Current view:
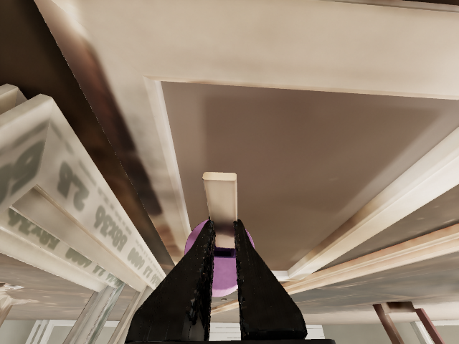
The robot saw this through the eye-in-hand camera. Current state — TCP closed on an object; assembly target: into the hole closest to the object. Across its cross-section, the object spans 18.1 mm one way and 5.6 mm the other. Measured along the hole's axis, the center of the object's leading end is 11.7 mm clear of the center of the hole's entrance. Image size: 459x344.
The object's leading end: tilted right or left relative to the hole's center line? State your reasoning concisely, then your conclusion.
Leading end at (226, 244)
50 mm back along its center line: (223, 209)
If it were straight, that would be at (234, 216)
The difference has a component of 13.4 px left
At about 1.57 px/mm, that's 13.4 / 1.57 = 8.5 mm
Its rear end leans asin(8.5 / 50) = 10° that way, so its leading end points right
Answer: right

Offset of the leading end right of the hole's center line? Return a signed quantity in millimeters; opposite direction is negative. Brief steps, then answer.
Leading end at (226, 244), hole at (220, 249)
Gap along the axis ≈ 11.7 mm
Pushed straight in, it lands at (225, 249)
Its miss has a component of 4.7 px right
Scale that way ≈ 1.16 px/mm
Offset = 4.7 / 1.16 = 4.1 mm
Answer: 4.1

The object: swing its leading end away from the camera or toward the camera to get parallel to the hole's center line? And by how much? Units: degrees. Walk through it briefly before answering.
Leading end at (226, 244)
50 mm back along its center line: (223, 209)
If it were straight, that would be at (234, 216)
The difference has a component of 4.8 px away from the camera
At about 1.41 px/mm, that's 4.8 / 1.41 = 3.4 mm
Its rear end leans asin(3.4 / 50) = 4° that way, so its leading end points toward the camera
Answer: 4° away

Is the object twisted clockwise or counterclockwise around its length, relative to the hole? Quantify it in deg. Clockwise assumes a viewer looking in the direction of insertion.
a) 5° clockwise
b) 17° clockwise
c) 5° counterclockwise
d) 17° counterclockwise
a
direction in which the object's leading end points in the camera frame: [0.04, 0.71, 0.70]
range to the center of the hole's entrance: 18.5 cm
